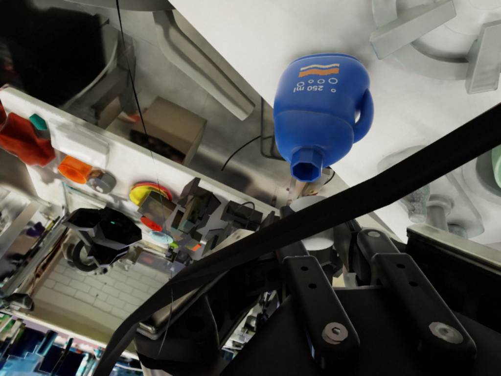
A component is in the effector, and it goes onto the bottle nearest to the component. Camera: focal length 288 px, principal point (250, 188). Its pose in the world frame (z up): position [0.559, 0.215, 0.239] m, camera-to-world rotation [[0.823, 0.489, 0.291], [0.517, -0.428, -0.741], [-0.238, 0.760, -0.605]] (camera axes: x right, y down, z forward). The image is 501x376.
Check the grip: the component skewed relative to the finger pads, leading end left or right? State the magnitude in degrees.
1 deg right
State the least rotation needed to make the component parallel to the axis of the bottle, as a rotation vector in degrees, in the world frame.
[1, -16, 0]
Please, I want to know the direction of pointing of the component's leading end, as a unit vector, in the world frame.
[-0.27, -0.02, -0.96]
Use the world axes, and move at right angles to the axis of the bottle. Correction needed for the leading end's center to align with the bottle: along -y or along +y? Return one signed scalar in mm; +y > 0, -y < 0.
-1
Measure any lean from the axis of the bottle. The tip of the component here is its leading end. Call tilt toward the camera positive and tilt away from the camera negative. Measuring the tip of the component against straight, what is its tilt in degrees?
+8°
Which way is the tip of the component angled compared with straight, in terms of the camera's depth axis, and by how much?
Toward the camera, 8°
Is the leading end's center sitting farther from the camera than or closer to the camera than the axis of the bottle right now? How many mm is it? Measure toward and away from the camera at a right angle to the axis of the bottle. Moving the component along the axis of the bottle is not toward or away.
3 mm farther
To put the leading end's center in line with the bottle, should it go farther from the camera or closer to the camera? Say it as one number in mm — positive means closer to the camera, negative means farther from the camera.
3
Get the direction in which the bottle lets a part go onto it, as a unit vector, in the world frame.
[0.00, 0.00, -1.00]
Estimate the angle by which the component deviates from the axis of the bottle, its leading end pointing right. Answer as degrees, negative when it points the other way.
-14
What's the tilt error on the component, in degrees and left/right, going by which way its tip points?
14° left
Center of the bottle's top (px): (305, 171)
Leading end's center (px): (311, 205)
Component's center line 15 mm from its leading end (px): (314, 229)
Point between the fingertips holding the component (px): (310, 218)
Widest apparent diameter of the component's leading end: 44 px
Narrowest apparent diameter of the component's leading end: 20 px
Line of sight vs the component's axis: 63 deg
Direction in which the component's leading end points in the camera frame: [-0.01, -0.86, 0.52]
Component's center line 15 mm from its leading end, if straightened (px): (308, 227)
